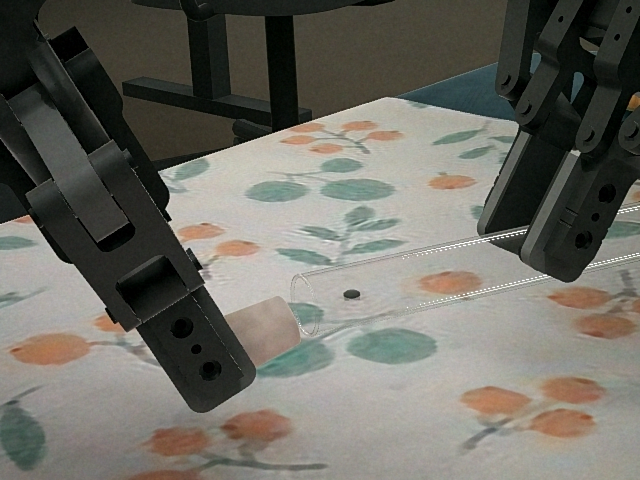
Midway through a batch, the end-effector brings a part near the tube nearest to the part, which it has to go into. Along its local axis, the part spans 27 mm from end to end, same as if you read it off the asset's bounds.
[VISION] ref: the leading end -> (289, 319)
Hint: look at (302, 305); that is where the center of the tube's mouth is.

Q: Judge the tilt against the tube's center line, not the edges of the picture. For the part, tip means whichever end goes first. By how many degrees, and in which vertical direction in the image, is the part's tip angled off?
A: 12° up
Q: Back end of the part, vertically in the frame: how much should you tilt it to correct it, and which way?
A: 12°, up
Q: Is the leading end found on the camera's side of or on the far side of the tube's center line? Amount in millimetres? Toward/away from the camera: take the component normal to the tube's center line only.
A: camera's side, 5 mm
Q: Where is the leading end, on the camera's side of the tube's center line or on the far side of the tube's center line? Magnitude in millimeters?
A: camera's side, 5 mm
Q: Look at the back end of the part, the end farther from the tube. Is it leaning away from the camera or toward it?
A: Away
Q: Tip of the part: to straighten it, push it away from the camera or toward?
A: Away
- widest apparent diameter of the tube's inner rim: 57 px
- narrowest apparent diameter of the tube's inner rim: 20 px
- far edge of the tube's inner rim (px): (293, 308)
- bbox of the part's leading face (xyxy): [276, 294, 301, 343]
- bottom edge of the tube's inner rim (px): (309, 333)
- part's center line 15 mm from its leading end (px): (244, 340)
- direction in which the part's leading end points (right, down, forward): [0.88, -0.39, 0.28]
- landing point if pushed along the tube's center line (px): (311, 314)
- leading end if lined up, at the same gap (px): (280, 310)
